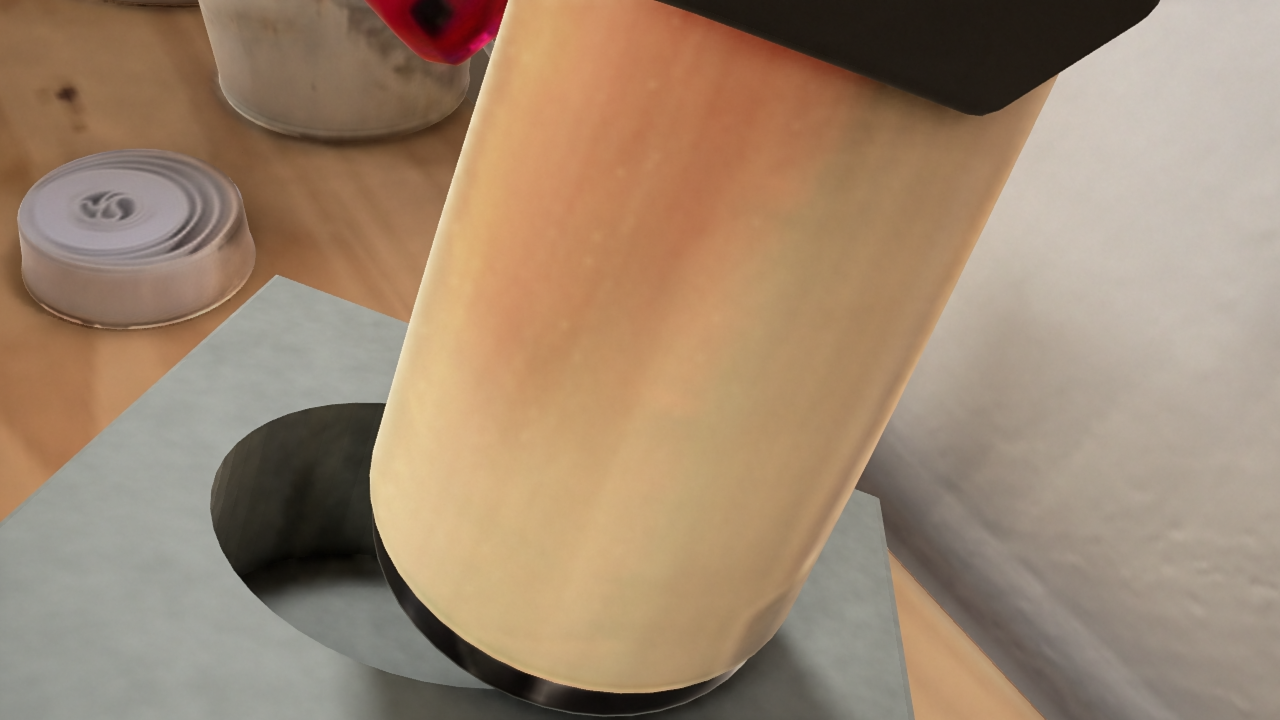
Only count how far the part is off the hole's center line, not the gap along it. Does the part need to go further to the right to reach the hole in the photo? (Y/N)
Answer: N
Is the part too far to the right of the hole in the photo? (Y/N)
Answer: Y
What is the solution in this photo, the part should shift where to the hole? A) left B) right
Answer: A
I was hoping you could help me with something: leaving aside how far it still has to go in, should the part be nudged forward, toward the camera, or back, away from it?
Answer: back
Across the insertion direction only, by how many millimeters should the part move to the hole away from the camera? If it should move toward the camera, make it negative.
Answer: +3 mm
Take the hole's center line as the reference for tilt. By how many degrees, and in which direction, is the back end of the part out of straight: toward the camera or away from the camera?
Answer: 16°, toward the camera
